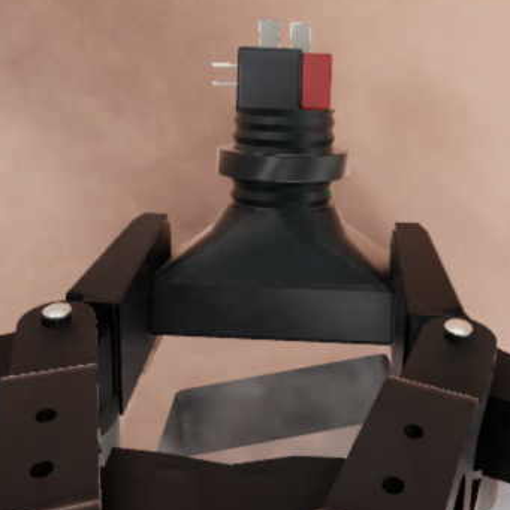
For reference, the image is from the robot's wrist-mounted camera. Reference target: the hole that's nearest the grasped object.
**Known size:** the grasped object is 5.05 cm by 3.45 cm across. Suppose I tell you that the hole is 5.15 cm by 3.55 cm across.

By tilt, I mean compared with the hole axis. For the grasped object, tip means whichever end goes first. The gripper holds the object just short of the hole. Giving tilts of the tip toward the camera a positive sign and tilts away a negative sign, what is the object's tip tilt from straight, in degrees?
-3°
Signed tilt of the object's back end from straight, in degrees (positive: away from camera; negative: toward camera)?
-3°
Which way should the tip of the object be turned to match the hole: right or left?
Right
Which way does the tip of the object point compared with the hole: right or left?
Left
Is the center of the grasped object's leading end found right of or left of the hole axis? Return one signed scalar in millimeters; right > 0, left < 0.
2
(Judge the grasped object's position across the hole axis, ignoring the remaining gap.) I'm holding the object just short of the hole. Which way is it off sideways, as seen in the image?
Right.
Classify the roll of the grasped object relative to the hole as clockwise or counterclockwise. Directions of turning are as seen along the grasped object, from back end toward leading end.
clockwise
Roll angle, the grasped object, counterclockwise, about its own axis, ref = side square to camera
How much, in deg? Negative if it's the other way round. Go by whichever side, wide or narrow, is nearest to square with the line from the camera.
-4
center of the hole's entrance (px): (283, 401)
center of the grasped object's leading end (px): (277, 312)
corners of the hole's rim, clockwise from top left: (176, 390), (385, 352), (413, 414), (152, 463)
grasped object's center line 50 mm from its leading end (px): (285, 86)
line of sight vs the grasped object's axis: 72°
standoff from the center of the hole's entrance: 19 mm
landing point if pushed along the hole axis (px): (290, 399)
